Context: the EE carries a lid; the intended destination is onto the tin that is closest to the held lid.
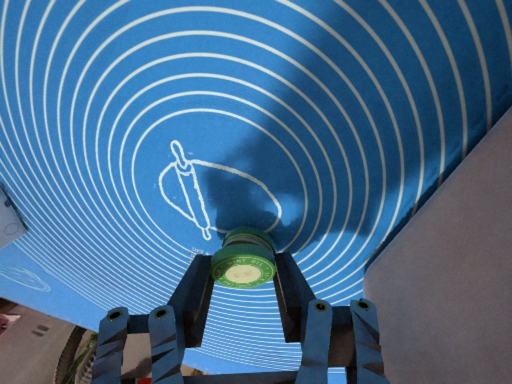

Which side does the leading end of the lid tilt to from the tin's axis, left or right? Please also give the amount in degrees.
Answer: 15° left
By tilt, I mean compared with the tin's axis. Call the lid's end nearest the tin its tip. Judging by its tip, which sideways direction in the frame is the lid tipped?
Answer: Left
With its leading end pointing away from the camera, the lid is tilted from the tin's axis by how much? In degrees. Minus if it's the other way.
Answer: -6
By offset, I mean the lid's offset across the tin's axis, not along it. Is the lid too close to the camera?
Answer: Yes.
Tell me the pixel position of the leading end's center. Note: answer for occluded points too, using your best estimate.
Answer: x=243, y=262
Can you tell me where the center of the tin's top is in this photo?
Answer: x=246, y=258
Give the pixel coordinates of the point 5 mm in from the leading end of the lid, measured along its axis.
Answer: x=243, y=269
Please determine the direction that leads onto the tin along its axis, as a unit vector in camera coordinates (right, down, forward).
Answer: [0.19, -0.52, 0.83]
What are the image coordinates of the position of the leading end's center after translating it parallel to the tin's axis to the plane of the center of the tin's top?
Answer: x=246, y=251
